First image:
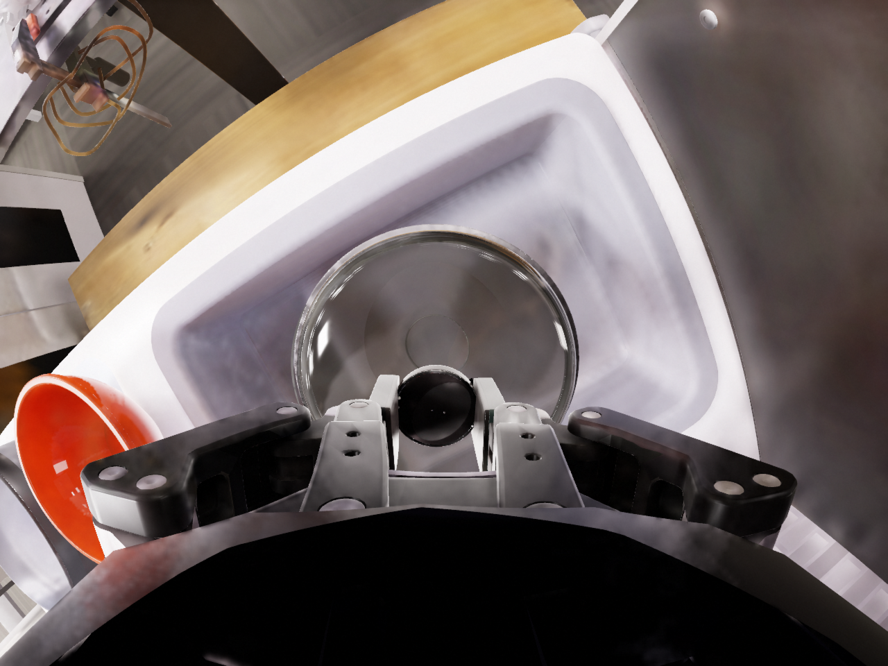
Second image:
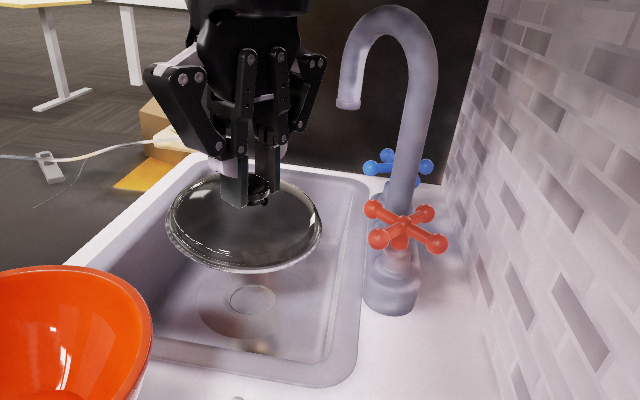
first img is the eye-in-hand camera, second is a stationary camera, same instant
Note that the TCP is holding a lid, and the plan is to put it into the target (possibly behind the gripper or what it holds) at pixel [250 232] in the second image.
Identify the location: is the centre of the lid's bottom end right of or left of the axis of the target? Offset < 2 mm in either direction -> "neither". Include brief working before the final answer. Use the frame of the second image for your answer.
Leading end at [247, 221], target at [250, 232]
Gap along the axis ≈ 10.4 mm
Pushed straight in, it lands at [247, 231]
Its miss has a component of 3.5 px left
Scale that way ≈ 1.26 px/mm
Offset = 3.5 / 1.26 = 2.8 mm
So: left
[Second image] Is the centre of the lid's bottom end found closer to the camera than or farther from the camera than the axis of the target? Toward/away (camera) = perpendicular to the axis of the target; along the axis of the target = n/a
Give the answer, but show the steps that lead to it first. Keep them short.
The second image: leading end at [247, 221], target at [250, 232]
The first image: leading end at [436, 371], target at [439, 371]
Let g be the gap along the axis, d the offset away from the second image's camera, and s the offset to the right in the second image
s ≈ -2.8 mm
In the second image it looks 9.3 mm out along the axis: 0.83 g + 0.56 d = 9.3
In the first image it looks 0.0 mm out along the axis: 0.27 g - 0.69 d + 0.67 s = 0.0
Solving: g = 10.3 mm, d = 1.3 mm
So: farther
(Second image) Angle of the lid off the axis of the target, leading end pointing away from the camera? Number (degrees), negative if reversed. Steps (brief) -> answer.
Leading end at [247, 221]
30 mm back along its center line: [249, 189]
If it were straight, that would be at [246, 187]
The difference has a component of 1.5 px closer to the camera
At about 0.62 px/mm, that's 1.5 / 0.62 = 2.4 mm
Its rear end leans asin(2.4 / 30) = 5° that way, so its leading end points farther from the camera
So: +5
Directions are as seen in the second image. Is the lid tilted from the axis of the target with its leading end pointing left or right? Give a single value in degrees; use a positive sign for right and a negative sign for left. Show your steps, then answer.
Leading end at [247, 221]
30 mm back along its center line: [249, 189]
If it were straight, that would be at [246, 187]
The difference has a component of 3.0 px right
At about 1.34 px/mm, that's 3.0 / 1.34 = 2.2 mm
Its rear end leans asin(2.2 / 30) = 4° that way, so its leading end points left
So: -4
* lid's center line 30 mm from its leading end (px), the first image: [435, 403]
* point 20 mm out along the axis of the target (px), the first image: [439, 385]
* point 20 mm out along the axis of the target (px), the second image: [250, 211]
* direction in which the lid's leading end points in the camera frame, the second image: [-0.17, 0.83, 0.54]
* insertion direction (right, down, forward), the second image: [-0.08, 0.87, 0.49]
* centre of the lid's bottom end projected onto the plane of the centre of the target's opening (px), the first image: [436, 365]
